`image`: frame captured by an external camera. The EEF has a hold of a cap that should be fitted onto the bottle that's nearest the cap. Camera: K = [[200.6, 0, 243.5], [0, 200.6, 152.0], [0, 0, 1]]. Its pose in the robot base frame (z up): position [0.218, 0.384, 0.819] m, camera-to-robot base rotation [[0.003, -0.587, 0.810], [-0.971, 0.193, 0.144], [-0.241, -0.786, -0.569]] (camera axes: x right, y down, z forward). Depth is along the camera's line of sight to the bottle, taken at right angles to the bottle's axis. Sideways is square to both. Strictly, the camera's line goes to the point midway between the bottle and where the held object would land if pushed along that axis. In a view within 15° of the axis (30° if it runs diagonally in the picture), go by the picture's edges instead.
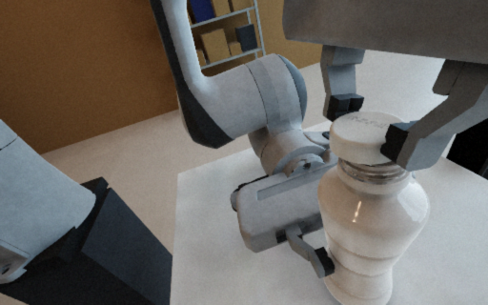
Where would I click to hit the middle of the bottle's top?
(374, 148)
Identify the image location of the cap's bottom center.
(364, 144)
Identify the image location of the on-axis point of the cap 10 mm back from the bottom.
(365, 129)
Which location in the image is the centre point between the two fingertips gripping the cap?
(365, 139)
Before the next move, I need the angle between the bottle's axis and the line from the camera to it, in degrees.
53.4
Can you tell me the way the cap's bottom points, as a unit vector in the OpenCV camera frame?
[0.25, 0.79, 0.56]
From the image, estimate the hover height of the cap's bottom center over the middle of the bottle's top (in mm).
3
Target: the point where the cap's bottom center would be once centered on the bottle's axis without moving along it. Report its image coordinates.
(375, 144)
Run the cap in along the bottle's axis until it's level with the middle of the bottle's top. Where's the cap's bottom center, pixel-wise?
(363, 148)
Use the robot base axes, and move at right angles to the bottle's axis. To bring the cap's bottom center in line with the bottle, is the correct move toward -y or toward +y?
-y
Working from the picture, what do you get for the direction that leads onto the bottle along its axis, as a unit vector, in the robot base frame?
[0.00, 0.00, -1.00]
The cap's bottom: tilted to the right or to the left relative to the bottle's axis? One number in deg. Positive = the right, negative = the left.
1.0
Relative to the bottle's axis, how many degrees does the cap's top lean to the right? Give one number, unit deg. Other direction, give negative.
-1.0
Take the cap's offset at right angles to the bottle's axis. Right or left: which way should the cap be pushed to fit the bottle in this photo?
It should be pushed to the right.
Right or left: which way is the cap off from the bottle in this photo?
It's off to the left.
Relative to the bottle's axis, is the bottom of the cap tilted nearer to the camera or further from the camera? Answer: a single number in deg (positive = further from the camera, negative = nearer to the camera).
-0.5
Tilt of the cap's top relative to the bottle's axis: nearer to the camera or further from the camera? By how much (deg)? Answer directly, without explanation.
0.5° further
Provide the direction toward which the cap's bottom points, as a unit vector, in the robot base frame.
[-0.02, -0.01, -1.00]
